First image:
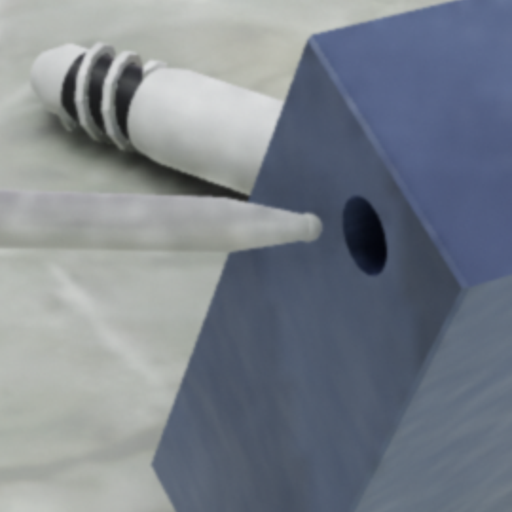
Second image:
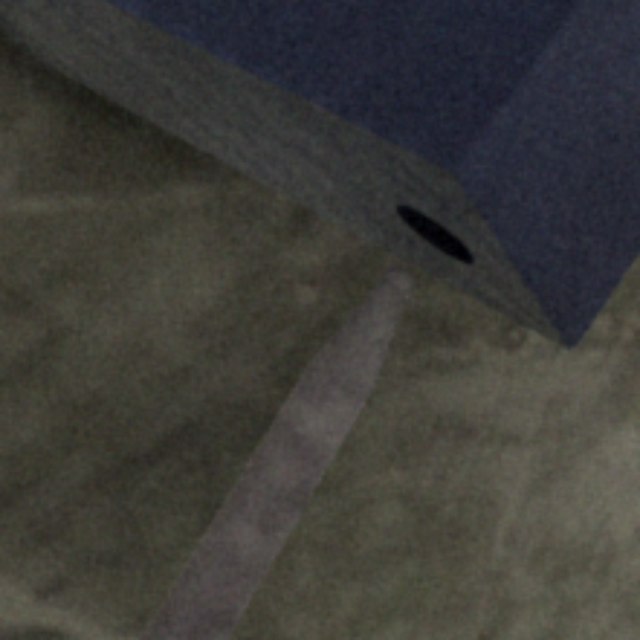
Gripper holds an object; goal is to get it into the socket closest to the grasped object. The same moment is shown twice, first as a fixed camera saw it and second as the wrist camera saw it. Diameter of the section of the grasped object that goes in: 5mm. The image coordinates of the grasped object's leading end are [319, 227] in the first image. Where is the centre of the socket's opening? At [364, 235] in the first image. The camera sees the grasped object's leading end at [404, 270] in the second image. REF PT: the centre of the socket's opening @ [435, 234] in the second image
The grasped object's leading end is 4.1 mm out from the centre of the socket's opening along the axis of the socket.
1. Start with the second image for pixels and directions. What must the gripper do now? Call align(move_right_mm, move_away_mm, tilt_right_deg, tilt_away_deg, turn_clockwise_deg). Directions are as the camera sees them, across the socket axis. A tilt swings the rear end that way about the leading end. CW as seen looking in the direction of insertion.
align(0.3, 1.8, -5, 15, 0)
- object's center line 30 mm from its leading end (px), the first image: [21, 220]
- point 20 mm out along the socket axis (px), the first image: [173, 290]
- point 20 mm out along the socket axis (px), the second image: [282, 442]
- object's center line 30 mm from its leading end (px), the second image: [196, 618]
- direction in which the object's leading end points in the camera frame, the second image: [0.41, -0.75, 0.52]
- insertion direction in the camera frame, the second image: [0.55, -0.78, 0.29]
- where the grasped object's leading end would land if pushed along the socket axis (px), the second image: [435, 228]
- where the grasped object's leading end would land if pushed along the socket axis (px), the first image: [358, 217]
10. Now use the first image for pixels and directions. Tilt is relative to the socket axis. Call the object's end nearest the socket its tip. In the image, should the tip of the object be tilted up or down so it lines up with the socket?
up
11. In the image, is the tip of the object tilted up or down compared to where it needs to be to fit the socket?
down
